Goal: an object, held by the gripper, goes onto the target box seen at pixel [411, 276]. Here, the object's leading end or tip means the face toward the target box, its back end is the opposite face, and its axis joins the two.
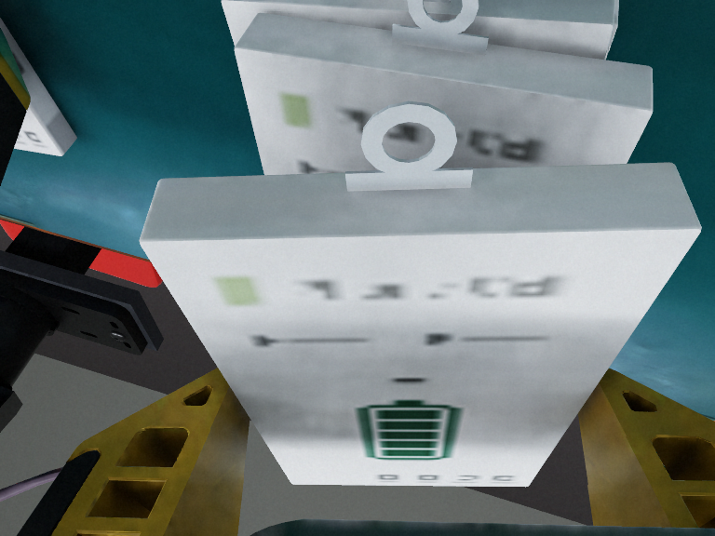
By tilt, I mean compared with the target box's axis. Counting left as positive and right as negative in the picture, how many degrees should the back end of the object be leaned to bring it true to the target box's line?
14°

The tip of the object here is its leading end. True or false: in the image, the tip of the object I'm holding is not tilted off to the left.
False

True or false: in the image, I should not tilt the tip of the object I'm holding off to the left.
True

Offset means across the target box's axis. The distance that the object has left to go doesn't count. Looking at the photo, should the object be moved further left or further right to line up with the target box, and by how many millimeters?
Further left, 4.7 mm

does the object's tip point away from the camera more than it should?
yes

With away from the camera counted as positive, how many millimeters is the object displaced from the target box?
-3.8 mm

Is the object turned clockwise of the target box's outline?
No.
